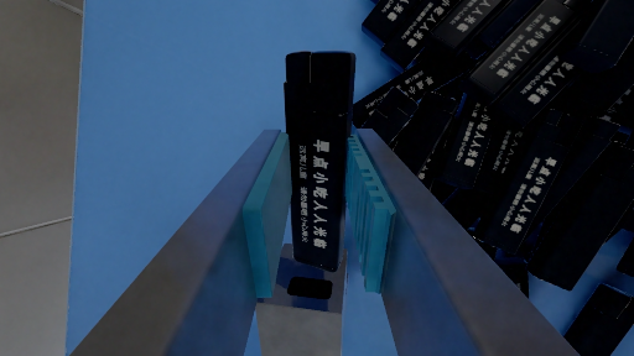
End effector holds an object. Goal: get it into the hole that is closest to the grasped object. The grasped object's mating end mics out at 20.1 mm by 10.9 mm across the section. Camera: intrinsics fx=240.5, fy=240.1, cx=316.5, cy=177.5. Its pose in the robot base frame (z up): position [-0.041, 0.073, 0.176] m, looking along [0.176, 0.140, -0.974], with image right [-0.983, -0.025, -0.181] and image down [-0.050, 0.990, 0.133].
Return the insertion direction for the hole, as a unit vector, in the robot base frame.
[0.00, 0.98, -0.22]

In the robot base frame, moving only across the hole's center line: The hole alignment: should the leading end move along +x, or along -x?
+x

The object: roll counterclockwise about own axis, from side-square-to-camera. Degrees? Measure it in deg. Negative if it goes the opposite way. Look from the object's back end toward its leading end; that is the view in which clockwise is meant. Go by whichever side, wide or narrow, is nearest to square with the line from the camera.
-22.2

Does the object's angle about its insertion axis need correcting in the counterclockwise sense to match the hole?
Yes.

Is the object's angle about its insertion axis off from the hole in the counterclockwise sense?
No.

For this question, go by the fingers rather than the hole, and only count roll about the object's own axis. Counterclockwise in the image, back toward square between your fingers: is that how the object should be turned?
Yes

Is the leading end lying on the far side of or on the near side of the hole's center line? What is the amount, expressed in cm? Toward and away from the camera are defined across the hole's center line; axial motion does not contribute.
Near side, 0.66 cm

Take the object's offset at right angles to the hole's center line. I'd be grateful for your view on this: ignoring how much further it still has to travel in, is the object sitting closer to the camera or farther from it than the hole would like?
closer

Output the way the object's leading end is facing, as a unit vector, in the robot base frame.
[0.04, 0.95, -0.31]

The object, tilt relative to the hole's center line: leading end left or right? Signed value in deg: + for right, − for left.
-0.8

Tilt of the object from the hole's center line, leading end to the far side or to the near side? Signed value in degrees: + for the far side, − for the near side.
6.0

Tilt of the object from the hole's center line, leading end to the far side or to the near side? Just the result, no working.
Far side

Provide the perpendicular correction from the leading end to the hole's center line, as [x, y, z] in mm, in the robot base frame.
[5.1, -1.2, -5.5]

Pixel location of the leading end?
(317, 258)

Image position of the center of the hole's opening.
(310, 287)

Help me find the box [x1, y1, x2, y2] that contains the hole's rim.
[285, 276, 333, 300]

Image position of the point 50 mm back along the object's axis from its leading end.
(318, 146)

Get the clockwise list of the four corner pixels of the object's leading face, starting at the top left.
(302, 244), (344, 256), (336, 275), (290, 260)

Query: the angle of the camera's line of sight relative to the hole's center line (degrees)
45.3°

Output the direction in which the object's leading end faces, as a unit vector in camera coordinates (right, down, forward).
[0.00, 0.90, 0.44]

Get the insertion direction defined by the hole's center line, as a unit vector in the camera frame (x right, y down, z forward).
[0.01, 0.94, 0.35]

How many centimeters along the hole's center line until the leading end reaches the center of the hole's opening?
2.21 cm

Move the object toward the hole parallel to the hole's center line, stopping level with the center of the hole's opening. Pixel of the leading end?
(318, 298)
